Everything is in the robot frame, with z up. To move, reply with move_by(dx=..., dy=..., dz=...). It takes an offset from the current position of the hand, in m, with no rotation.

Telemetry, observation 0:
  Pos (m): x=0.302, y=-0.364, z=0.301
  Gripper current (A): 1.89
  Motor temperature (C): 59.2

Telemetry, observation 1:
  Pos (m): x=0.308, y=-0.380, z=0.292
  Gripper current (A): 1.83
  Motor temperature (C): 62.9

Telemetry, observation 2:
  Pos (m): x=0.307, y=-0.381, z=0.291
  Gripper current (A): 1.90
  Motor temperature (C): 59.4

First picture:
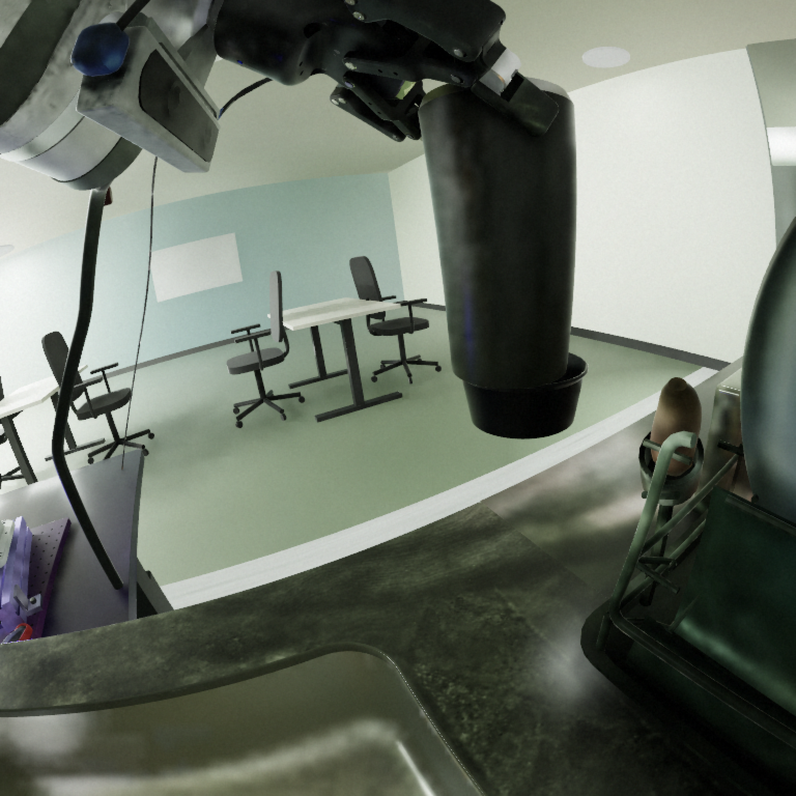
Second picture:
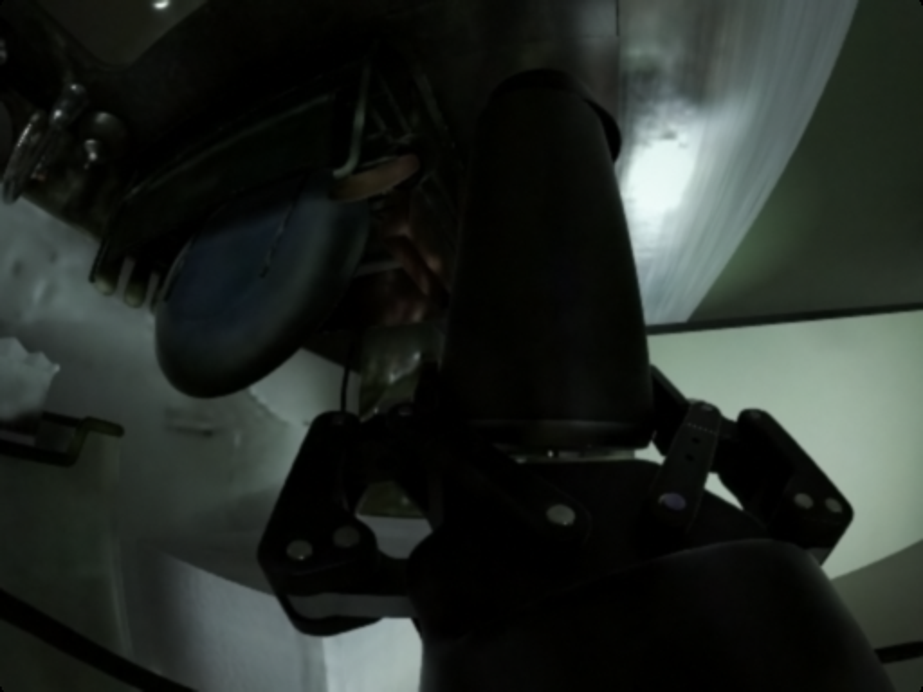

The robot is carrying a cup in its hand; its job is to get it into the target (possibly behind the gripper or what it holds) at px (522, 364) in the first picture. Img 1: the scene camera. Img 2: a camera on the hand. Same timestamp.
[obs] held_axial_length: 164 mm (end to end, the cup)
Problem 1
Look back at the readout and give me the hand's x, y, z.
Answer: x=0.307, y=-0.381, z=0.291

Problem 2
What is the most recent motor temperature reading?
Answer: 59.4 C

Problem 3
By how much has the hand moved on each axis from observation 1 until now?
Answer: x=-0.001, y=-0.001, z=-0.001
